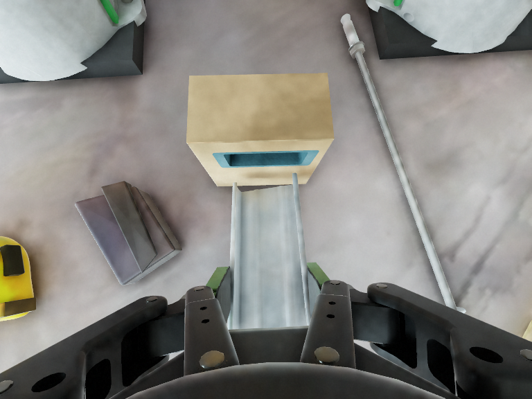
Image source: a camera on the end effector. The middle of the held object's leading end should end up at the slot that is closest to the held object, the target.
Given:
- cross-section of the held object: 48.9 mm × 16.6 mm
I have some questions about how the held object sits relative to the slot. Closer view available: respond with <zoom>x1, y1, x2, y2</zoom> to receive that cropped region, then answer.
<zoom>60, 109, 350, 399</zoom>
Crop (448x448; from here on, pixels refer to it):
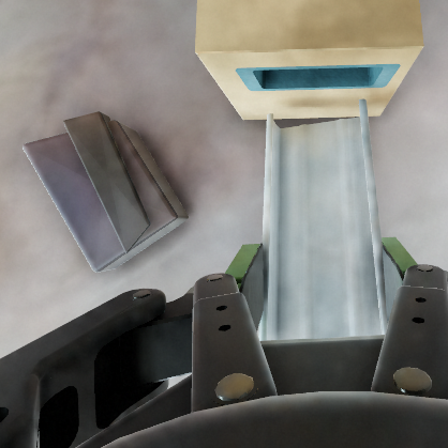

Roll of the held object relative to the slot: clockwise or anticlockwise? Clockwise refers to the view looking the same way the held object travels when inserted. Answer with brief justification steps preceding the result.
Across its leading end, its midline runs from (272, 122) to (367, 107)
Matched to the slot, that would run from (269, 116) to (367, 113)
So it's rolled about 14° anticlockwise
=> Anticlockwise

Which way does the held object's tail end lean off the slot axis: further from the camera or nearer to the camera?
Nearer

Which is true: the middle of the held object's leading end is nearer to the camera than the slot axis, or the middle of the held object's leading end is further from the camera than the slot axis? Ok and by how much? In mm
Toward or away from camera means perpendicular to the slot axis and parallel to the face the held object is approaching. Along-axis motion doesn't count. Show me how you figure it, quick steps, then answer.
Leading end at (318, 115), slot at (317, 78)
Gap along the axis ≈ 9.3 mm
Pushed straight in, it lands at (318, 97)
Its miss has a component of 18.4 px further from the camera
Scale that way ≈ 0.76 px/mm
Offset = 18.4 / 0.76 = 24.2 mm
=> 24.2 mm further

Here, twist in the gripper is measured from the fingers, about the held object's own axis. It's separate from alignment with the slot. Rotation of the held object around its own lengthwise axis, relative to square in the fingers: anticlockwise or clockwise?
Anticlockwise
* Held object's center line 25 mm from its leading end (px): (320, 161)
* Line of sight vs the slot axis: 68°
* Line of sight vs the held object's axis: 59°
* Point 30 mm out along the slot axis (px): (320, 146)
